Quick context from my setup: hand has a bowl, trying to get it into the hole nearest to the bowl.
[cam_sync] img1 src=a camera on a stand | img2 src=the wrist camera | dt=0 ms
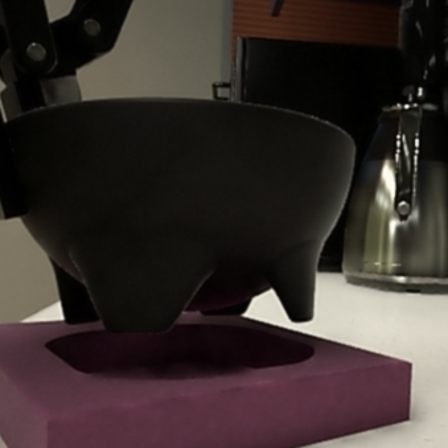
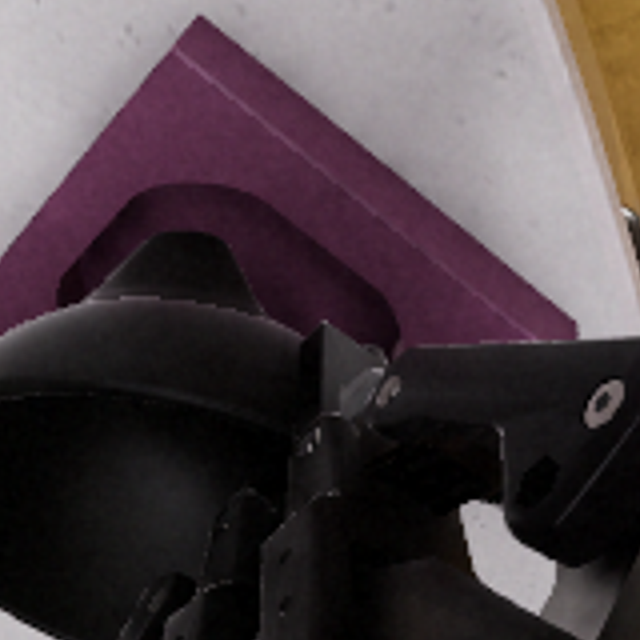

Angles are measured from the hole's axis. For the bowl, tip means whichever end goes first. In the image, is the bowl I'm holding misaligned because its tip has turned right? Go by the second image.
No
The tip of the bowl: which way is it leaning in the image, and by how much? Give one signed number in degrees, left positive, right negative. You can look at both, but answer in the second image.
6°
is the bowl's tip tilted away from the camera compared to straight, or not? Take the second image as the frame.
no
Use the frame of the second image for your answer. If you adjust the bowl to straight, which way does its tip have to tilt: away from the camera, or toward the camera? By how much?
Away from the camera, 3 degrees
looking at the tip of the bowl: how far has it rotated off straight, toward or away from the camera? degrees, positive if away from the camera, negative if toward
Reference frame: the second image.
-3°
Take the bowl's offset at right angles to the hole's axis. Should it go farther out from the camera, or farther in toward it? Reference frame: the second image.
Farther in toward the camera, 3.3 mm.
